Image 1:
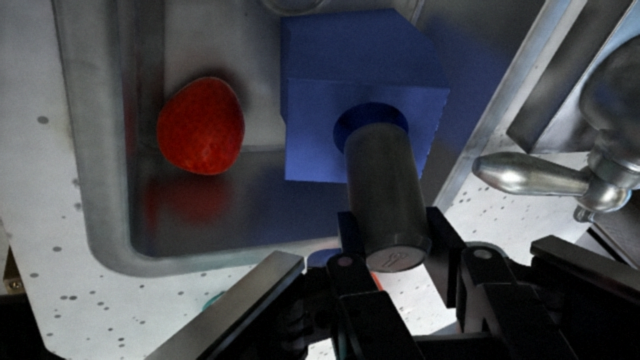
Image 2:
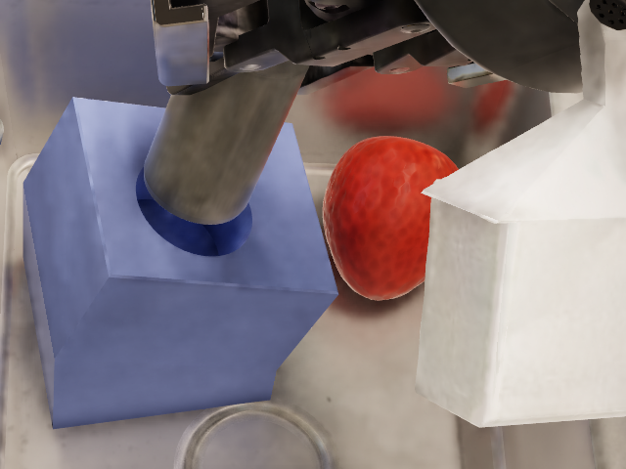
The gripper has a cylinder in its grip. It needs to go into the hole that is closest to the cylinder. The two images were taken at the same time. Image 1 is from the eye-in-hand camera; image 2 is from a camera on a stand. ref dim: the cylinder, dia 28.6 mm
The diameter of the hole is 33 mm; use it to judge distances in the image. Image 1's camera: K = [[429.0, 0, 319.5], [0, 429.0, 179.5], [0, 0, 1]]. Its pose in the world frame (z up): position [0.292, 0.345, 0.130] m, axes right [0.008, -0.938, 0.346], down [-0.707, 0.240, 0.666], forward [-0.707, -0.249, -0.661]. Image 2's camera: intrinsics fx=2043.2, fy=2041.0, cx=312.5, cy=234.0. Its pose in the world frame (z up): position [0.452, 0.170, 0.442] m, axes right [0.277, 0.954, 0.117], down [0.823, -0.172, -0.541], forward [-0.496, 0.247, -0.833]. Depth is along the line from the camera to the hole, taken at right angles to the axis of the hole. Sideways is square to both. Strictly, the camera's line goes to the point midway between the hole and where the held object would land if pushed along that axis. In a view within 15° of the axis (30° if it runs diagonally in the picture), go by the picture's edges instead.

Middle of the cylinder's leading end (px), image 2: (194, 188)
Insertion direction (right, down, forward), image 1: [0.00, -0.71, 0.71]
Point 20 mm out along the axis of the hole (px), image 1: (374, 164)
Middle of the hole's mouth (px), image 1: (370, 133)
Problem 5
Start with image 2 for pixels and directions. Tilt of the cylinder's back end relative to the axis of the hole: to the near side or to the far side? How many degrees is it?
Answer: 5.8 deg to the far side
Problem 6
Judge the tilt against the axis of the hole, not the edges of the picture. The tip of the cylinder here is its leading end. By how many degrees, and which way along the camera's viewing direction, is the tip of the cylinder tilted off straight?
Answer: 5.8° toward the camera
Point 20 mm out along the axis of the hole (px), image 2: (226, 158)
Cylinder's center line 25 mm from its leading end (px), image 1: (384, 192)
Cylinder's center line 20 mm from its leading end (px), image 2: (218, 131)
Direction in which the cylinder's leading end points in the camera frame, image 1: [-0.05, -0.82, 0.57]
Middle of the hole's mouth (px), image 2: (194, 204)
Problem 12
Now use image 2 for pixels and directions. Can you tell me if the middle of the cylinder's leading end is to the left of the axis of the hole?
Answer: Yes
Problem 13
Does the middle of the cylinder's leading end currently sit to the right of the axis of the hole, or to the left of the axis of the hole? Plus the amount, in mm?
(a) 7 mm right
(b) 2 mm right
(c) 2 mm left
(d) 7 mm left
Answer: c
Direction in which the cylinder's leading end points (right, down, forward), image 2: [-0.34, 0.70, 0.62]
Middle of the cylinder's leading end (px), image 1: (376, 143)
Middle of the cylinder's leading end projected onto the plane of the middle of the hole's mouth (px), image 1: (375, 135)
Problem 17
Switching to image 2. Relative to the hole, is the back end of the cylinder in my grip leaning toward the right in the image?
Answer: No
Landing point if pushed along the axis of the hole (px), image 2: (186, 199)
